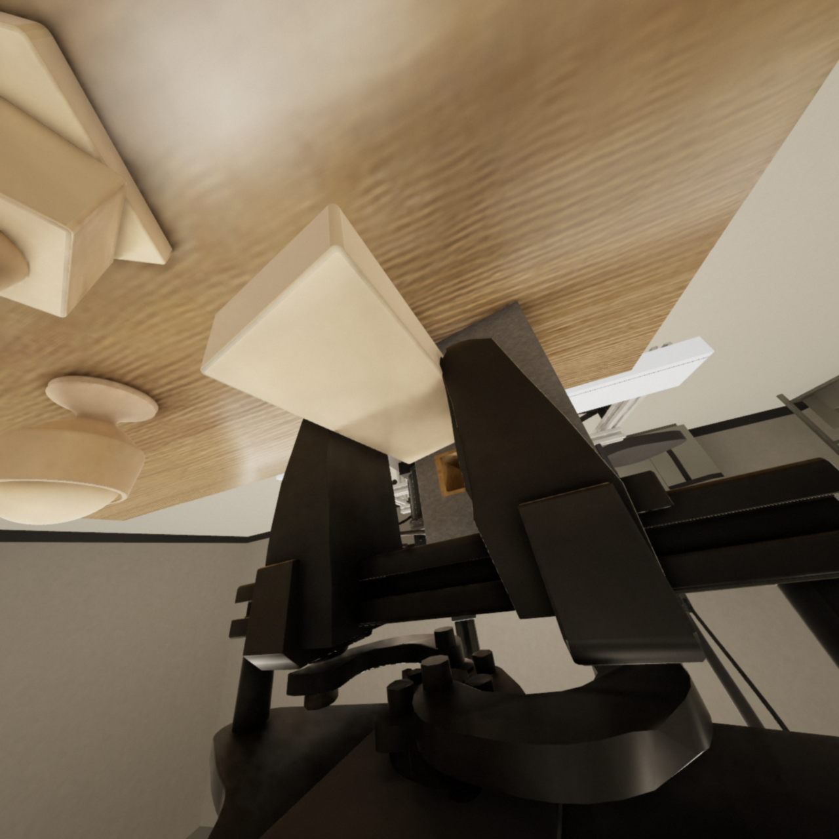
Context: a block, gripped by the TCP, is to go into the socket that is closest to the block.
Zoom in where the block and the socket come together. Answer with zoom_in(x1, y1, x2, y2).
zoom_in(190, 200, 620, 630)
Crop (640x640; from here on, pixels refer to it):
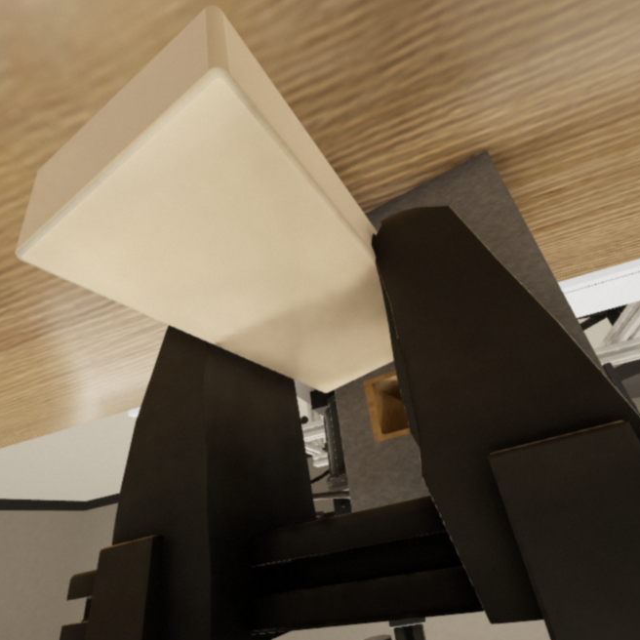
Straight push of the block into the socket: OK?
No. Turn the block 7.8° clockwise, as seen from its rear end. Move the block 4 mm down in the image. Then slide it straight in.
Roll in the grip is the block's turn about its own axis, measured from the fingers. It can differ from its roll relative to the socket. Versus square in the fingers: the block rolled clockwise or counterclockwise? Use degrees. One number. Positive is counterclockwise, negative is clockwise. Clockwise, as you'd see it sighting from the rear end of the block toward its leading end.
6.5
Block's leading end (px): (371, 341)
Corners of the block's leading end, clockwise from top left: (313, 343), (416, 287), (441, 339), (327, 395)
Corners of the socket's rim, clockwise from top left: (371, 383), (465, 352), (484, 407), (382, 435)
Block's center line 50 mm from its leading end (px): (196, 199)
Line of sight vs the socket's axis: 21.4°
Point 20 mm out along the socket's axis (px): (399, 377)
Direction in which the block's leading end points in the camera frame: [0.48, 0.37, 0.80]
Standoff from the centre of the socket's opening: 36 mm
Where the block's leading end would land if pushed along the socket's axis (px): (421, 381)
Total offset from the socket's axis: 4 mm
